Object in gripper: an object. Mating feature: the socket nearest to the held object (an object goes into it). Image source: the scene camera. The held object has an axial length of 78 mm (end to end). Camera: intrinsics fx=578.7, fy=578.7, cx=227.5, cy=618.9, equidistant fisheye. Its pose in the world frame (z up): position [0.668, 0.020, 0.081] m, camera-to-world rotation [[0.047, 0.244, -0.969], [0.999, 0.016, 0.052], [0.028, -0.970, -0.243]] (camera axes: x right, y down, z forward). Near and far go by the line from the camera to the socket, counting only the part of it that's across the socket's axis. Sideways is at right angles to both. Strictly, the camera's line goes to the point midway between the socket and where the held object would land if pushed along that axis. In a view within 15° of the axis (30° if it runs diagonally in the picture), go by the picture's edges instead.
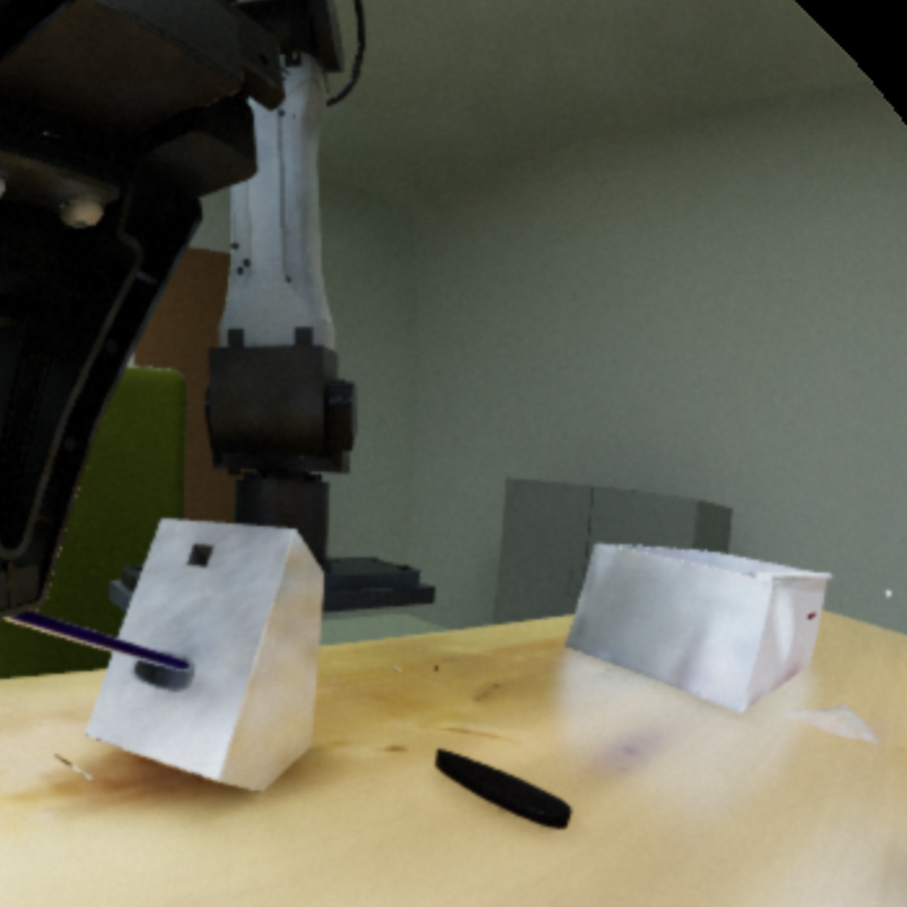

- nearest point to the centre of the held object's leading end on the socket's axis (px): (161, 669)
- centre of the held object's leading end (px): (179, 664)
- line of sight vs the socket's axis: 35°
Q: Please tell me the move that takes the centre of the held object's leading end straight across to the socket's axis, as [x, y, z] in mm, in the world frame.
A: [-1.6, -4.5, -1.8]
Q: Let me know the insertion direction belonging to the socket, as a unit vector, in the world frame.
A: [-0.71, 0.46, -0.53]
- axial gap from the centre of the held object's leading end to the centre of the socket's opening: 0.2 mm
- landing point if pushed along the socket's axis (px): (179, 664)
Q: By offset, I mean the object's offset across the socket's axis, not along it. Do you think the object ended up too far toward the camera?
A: Yes
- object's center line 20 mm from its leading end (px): (121, 647)
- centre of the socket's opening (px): (161, 669)
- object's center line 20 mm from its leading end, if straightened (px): (135, 638)
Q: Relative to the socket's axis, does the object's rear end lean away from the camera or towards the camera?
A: away
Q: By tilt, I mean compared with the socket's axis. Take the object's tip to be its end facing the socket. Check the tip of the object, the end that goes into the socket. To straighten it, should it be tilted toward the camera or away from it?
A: Away from it
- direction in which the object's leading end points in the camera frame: [0.57, 0.25, 0.78]
